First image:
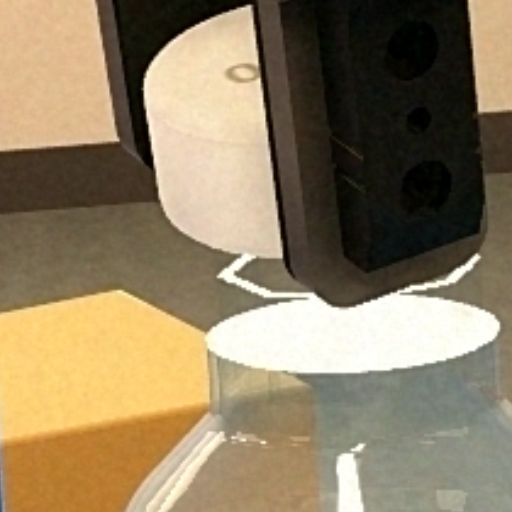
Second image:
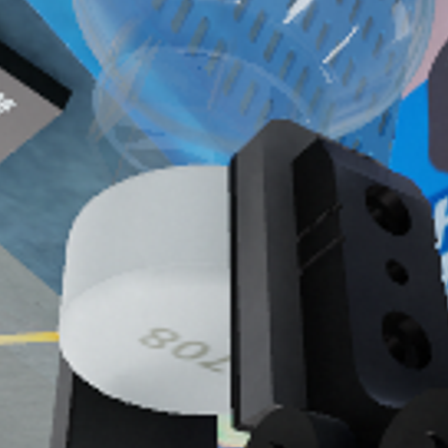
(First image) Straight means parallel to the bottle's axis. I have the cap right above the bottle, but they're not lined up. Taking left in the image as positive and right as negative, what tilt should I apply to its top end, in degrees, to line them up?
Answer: -4°
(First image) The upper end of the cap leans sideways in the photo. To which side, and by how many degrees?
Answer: Left, 4°
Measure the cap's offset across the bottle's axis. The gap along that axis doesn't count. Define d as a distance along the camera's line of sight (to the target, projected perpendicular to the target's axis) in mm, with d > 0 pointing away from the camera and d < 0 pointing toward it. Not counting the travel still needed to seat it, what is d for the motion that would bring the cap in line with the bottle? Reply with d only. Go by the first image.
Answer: 3.8
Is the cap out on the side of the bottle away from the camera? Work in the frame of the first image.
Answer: No
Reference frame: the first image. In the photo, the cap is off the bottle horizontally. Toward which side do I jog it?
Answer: The right side
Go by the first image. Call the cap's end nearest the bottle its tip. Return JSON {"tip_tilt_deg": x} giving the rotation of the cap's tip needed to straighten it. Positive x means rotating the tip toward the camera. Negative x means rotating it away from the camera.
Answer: {"tip_tilt_deg": 14}
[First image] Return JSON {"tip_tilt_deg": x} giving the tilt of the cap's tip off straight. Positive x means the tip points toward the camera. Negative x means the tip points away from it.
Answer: {"tip_tilt_deg": -14}
